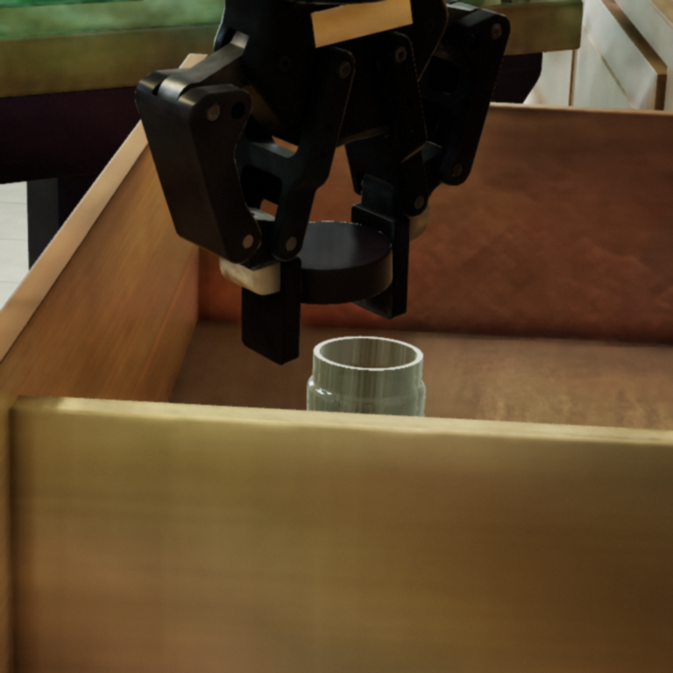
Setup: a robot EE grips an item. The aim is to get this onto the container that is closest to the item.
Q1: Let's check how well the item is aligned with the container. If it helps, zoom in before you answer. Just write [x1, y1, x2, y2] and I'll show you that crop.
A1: [210, 200, 560, 550]
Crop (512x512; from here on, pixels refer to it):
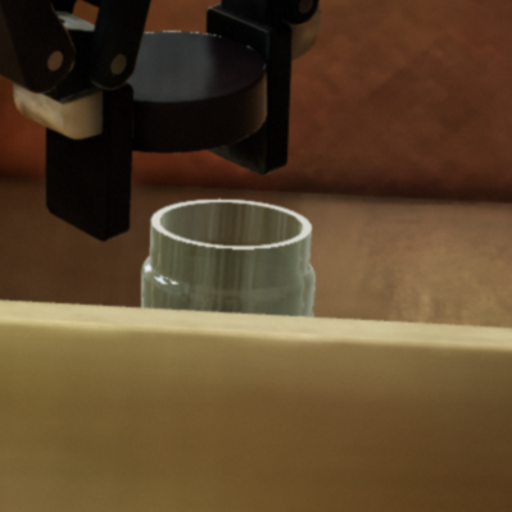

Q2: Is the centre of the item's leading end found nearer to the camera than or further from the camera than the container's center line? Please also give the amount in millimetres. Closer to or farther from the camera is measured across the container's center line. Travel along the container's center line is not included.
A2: nearer, 22.4 mm

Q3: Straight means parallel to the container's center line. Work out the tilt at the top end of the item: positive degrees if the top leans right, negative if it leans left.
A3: -3°

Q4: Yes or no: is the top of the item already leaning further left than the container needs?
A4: yes

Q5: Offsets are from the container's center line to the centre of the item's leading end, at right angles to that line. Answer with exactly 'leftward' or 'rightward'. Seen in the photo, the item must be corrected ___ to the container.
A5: rightward

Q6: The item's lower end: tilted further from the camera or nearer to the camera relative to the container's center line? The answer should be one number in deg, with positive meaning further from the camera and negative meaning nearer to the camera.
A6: 8

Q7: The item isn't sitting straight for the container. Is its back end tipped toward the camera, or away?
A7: Toward

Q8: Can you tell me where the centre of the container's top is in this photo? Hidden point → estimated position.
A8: (231, 223)

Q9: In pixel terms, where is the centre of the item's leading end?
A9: (169, 114)

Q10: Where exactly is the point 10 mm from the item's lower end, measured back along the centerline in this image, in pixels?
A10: (169, 74)

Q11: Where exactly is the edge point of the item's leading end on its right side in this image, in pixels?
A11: (266, 114)

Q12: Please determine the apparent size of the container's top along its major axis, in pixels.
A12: 161 px

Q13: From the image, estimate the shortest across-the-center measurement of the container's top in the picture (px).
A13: 50 px

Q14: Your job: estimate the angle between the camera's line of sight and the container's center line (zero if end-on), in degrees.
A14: 72°

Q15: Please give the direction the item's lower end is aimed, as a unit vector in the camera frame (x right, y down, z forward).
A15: [0.01, 0.91, 0.42]

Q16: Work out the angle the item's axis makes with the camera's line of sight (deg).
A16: 67°

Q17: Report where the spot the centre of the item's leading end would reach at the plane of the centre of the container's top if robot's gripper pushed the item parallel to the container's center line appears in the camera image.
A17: (164, 250)

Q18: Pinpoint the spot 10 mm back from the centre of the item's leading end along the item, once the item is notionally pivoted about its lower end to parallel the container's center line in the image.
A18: (171, 72)

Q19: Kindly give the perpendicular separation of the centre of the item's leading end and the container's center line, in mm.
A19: 27.2 mm
